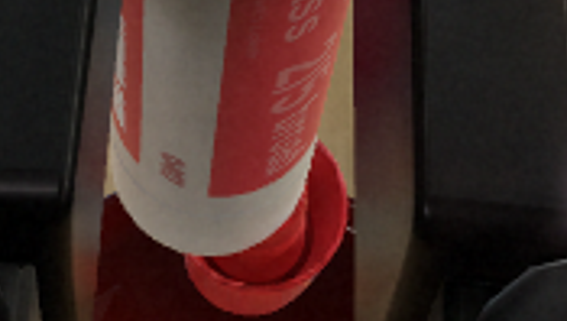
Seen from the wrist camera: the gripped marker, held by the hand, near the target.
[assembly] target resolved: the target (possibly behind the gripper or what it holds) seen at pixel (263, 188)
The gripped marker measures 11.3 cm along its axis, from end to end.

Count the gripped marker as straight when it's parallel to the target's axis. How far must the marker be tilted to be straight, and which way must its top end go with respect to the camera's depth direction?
3 degrees, top end toward the camera

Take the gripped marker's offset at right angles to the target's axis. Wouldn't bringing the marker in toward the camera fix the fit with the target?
No

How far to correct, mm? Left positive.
-6 mm

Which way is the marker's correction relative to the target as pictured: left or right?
Right

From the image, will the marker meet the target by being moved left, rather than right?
No
